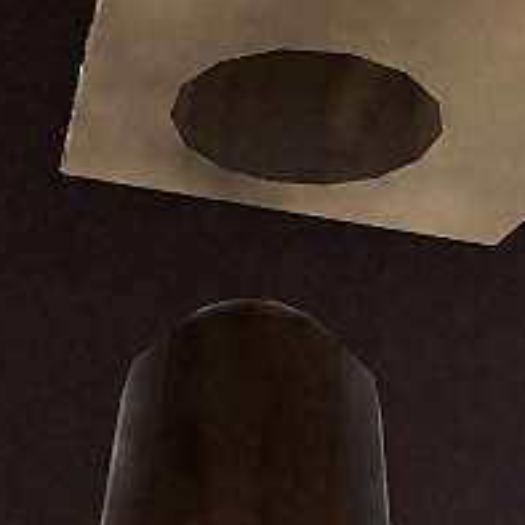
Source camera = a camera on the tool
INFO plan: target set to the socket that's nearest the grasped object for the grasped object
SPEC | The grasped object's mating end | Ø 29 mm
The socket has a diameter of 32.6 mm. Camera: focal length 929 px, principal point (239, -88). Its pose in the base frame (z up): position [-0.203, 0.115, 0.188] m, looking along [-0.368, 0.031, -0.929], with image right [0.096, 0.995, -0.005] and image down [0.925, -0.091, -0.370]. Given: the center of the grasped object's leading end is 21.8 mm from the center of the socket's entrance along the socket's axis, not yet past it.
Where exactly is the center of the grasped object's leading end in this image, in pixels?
(252, 357)

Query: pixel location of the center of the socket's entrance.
(305, 124)

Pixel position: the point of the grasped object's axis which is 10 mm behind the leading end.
(249, 439)

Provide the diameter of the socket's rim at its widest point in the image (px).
272 px

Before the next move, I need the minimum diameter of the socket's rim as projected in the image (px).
134 px

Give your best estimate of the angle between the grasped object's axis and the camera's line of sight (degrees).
52.8°

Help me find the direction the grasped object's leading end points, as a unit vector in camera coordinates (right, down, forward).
[0.05, -0.46, 0.89]

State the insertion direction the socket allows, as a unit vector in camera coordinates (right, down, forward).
[0.06, -0.74, 0.66]

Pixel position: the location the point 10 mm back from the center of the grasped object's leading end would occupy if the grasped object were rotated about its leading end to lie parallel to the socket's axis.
(247, 453)

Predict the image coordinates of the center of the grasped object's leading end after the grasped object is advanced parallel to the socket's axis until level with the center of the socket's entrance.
(261, 183)

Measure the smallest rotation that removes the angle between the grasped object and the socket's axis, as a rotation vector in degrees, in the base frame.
[3, 21, 0]

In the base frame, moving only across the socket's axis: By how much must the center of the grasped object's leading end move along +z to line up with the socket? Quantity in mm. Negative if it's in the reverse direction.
15

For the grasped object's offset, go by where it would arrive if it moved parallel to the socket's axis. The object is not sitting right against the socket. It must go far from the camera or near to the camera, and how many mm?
Near to the camera, by 16 mm.

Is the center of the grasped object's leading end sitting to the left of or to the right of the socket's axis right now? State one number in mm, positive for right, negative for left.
-5

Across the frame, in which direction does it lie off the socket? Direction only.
left

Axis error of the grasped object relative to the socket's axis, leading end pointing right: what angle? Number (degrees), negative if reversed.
-0.9

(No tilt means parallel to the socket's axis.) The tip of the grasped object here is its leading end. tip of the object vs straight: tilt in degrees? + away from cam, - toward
+21.0°

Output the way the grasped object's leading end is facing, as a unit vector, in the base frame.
[-0.74, 0.12, -0.66]

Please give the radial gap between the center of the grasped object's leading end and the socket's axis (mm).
17 mm
